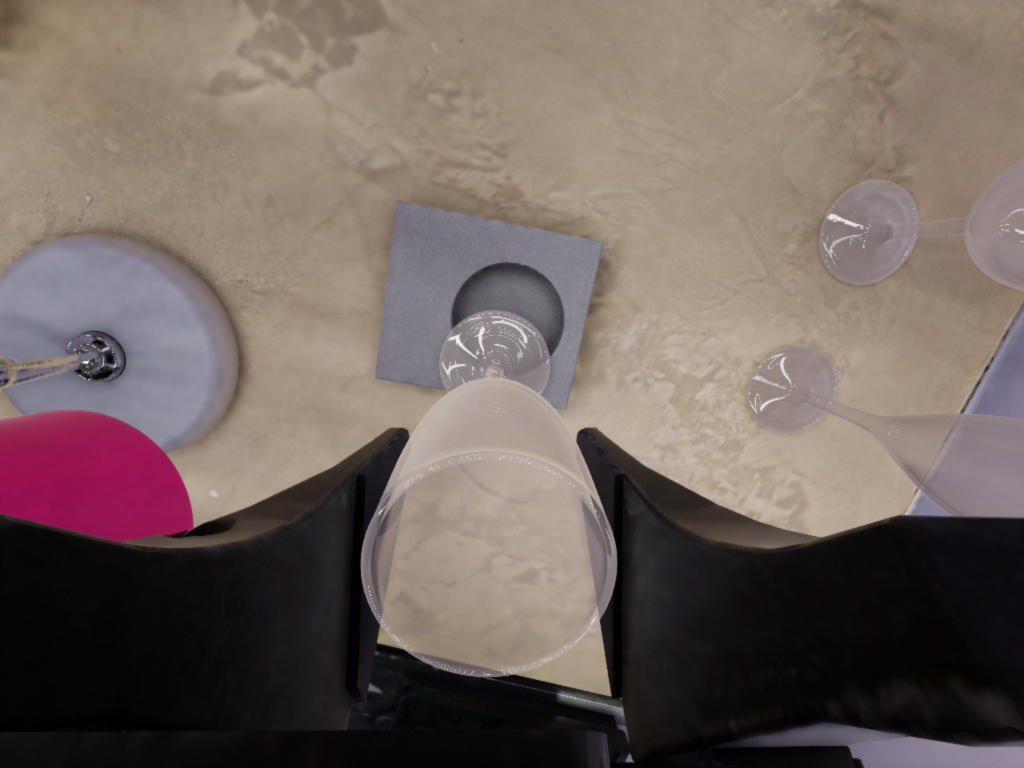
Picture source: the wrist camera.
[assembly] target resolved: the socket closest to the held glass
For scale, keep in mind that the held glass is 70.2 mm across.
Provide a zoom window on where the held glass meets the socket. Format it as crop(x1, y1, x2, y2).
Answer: crop(260, 140, 730, 610)
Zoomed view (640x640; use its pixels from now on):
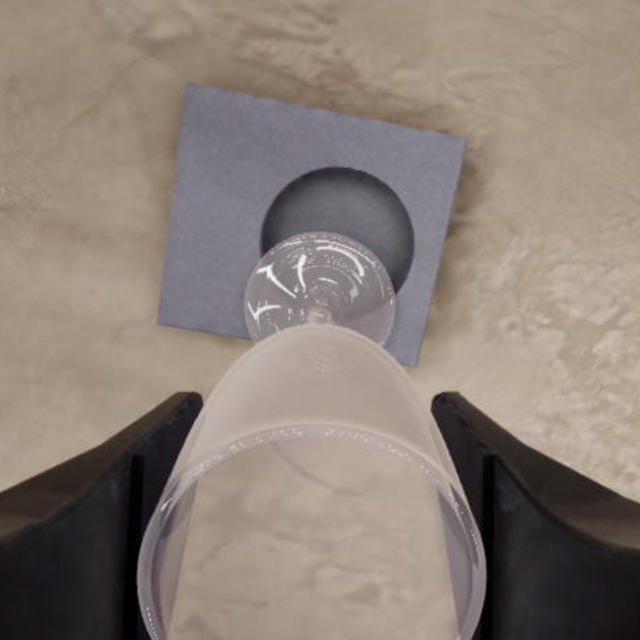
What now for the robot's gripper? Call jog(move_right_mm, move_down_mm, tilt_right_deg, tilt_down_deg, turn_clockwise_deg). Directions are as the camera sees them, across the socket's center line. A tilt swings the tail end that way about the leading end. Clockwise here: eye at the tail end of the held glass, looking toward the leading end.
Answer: jog(8.2, -27.8, 2, 0, 0)
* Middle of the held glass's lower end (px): (320, 307)
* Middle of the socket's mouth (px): (337, 246)
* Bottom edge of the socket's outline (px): (337, 322)
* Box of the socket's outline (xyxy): [260, 167, 414, 321]
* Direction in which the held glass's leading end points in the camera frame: [-0.02, -0.24, 0.97]
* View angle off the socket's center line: 7.1°
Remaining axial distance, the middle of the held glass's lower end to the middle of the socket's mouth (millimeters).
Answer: Can't tell exactly from nearly end-on: about 0 to 24 mm. A look from the side would settle it.
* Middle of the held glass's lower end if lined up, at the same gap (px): (337, 247)
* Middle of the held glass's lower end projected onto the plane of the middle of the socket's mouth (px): (320, 305)
